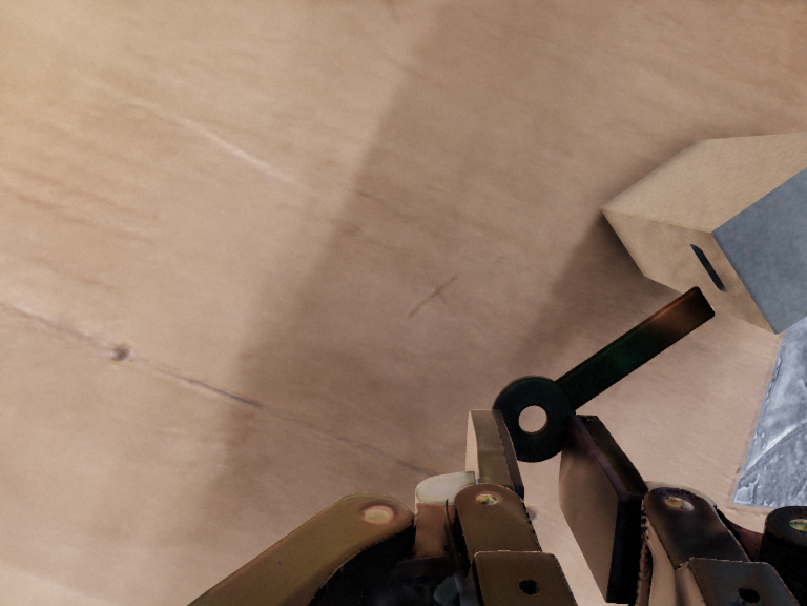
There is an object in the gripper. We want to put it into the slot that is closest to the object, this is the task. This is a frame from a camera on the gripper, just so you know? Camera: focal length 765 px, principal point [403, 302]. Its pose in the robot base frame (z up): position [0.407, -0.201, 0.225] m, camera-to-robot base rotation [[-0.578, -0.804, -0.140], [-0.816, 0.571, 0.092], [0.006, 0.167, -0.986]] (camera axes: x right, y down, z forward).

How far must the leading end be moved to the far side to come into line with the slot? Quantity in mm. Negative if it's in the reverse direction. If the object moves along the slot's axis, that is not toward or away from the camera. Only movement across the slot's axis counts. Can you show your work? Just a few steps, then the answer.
Leading end at [707, 299], slot at [708, 268]
Gap along the axis ≈ 3.6 mm
Pushed straight in, it lands at [721, 290]
Its miss has a component of 3.2 px to the far side
Scale that way ≈ 1.19 px/mm
Offset = 3.2 / 1.19 = 2.7 mm
=> -2.7
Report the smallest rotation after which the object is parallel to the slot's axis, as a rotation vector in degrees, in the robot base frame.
[1, 0, -1]
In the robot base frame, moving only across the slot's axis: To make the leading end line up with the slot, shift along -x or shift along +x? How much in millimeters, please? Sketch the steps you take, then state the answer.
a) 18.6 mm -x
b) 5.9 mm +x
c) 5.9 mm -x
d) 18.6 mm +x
Move toward the bottom of the picture ≈ -5.3 mm, along [-0.94, 0.00, 0.33]
Move to the far side ≈ -2.7 mm, along [-0.33, 0.00, -0.94]
x: -5.3 × -0.94 + -2.7 × -0.33 = 5.9 mm
=> b
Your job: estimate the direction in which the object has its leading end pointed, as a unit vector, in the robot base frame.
[0.02, -1.00, 0.01]
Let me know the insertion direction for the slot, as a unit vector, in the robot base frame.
[0.00, -1.00, 0.00]
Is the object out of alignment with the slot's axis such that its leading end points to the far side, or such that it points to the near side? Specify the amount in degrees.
1° to the near side
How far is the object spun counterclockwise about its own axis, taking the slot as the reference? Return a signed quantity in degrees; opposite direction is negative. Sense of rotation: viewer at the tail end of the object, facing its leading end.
-1
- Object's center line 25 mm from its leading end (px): [609, 367]
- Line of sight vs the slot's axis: 76°
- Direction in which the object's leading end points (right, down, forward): [0.80, -0.58, -0.11]
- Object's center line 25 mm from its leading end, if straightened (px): [609, 365]
